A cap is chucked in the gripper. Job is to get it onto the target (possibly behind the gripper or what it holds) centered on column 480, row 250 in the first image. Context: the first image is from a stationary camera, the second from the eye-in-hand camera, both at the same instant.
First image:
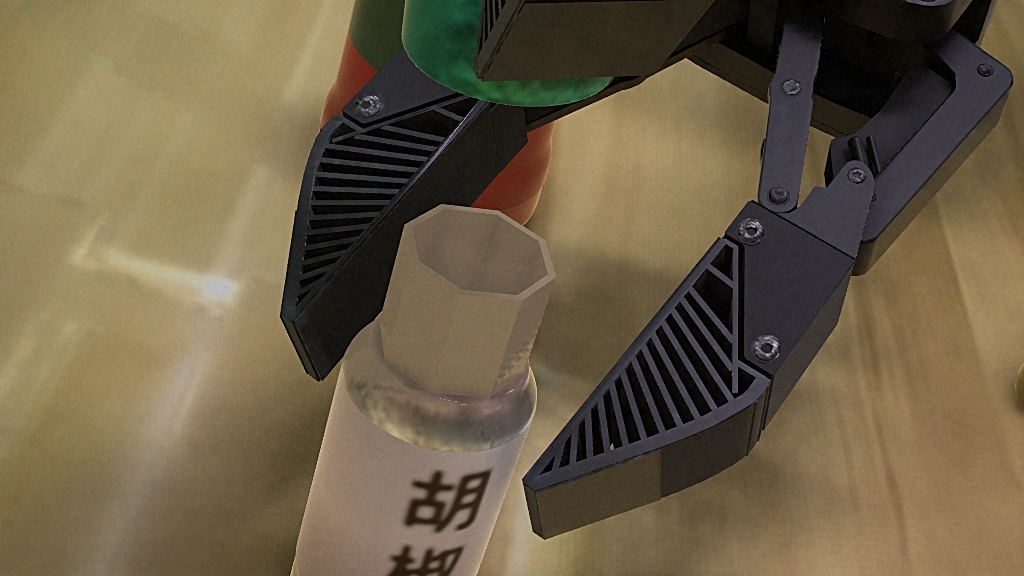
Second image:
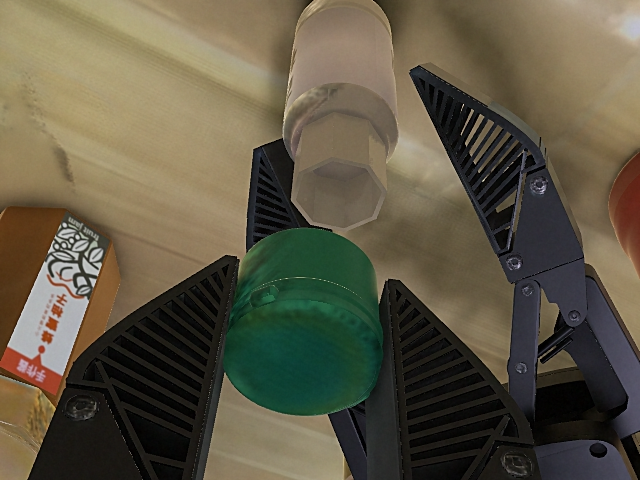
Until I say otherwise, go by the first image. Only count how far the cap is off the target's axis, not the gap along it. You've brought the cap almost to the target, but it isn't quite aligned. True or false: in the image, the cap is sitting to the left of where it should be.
True
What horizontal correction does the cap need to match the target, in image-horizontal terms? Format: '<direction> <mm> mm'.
right 5 mm
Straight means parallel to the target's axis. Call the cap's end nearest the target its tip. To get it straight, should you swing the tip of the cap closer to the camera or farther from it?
closer
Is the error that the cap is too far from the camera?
No
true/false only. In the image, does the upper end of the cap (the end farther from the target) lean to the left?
true
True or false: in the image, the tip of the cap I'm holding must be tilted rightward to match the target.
False
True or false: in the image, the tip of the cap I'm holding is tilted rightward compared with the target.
True
